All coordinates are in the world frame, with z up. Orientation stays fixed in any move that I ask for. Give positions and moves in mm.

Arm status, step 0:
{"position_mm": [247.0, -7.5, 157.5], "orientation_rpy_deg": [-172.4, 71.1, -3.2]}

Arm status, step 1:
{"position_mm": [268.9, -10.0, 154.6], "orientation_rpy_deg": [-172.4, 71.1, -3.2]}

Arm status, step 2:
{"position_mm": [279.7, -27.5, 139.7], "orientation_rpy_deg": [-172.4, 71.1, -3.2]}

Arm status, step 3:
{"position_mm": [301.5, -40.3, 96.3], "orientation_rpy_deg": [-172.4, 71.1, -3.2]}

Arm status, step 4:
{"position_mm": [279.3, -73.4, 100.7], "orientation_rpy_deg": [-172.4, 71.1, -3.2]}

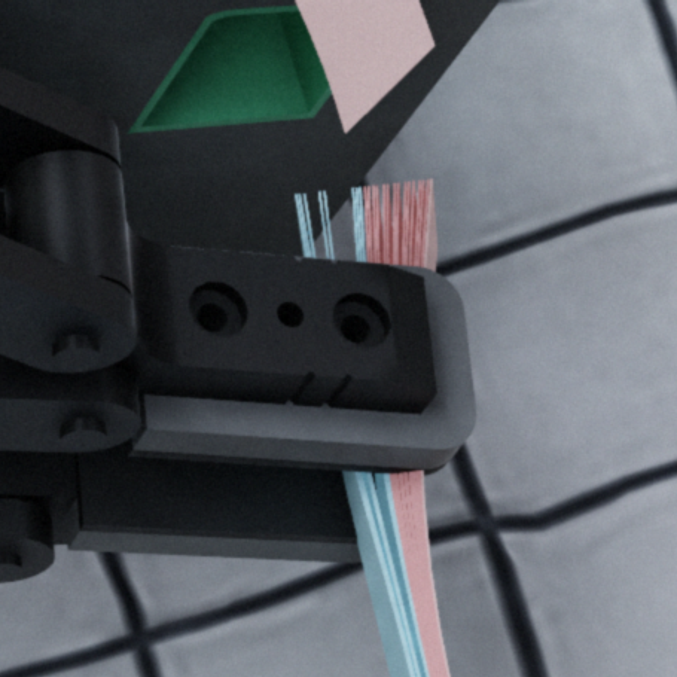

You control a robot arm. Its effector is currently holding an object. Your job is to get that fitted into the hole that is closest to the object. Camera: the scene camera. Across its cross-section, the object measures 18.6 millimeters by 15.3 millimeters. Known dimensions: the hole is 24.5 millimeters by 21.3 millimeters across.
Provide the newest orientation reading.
[-172.4, 71.1, -3.2]
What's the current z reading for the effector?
100.7
